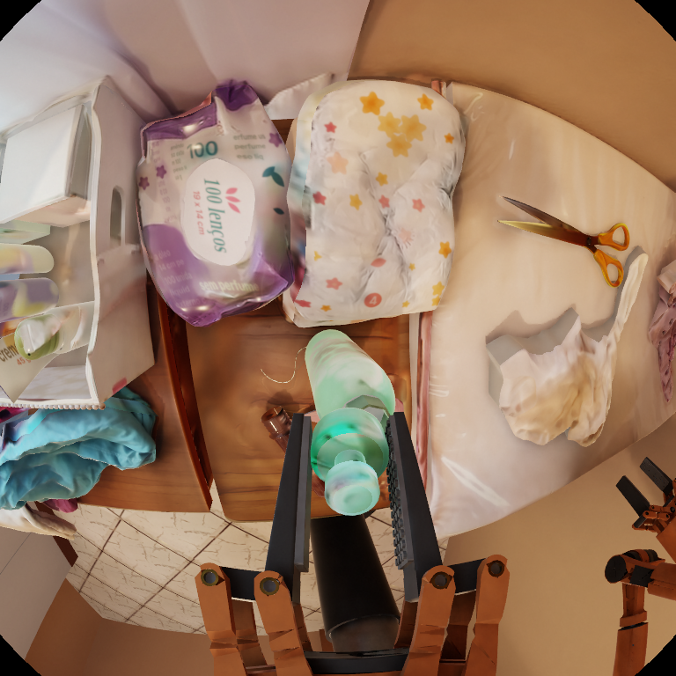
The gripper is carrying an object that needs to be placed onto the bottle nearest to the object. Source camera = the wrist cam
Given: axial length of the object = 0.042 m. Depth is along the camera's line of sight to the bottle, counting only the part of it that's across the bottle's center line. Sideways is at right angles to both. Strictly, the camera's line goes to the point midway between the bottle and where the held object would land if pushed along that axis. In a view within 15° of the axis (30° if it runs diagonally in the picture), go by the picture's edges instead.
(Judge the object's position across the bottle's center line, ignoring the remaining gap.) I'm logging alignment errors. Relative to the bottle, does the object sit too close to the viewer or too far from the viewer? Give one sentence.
It sits too close to the viewer.
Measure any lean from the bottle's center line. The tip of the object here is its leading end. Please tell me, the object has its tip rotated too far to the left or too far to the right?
Too far to the right.
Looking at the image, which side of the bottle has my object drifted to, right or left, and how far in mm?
Left, 12.7 mm
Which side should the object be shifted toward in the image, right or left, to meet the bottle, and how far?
Right, 12.7 mm
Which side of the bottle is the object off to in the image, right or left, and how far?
Left, 12.7 mm
